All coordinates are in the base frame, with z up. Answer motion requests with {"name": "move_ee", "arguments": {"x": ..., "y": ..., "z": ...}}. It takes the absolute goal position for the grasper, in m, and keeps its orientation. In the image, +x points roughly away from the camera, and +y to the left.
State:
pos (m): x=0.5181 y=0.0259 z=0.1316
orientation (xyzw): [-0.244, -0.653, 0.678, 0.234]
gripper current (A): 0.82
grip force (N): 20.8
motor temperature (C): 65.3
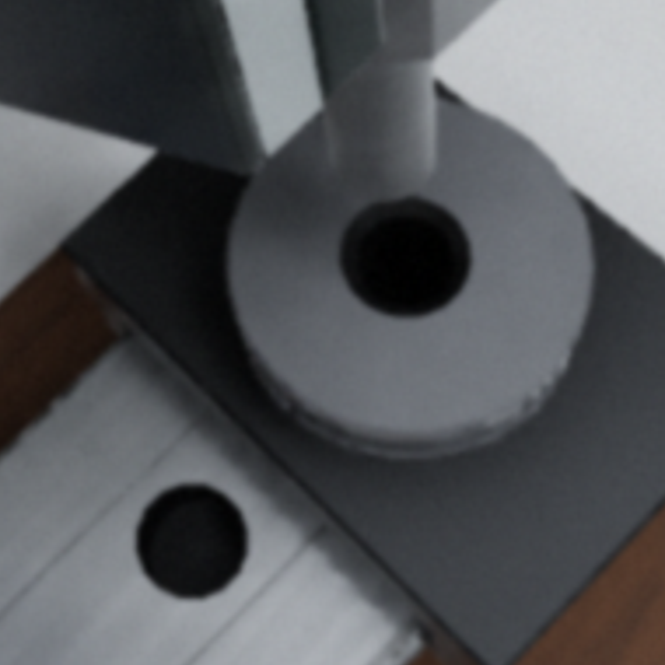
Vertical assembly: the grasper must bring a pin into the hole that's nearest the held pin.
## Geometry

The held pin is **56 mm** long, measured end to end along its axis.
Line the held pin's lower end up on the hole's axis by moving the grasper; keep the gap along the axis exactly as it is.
{"name": "move_ee", "arguments": {"x": 0.5167, "y": 0.0244, "z": 0.1316}}
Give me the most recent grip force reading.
20.8 N
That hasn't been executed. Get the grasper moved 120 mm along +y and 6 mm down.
{"name": "move_ee", "arguments": {"x": 0.5181, "y": 0.1459, "z": 0.1256}}
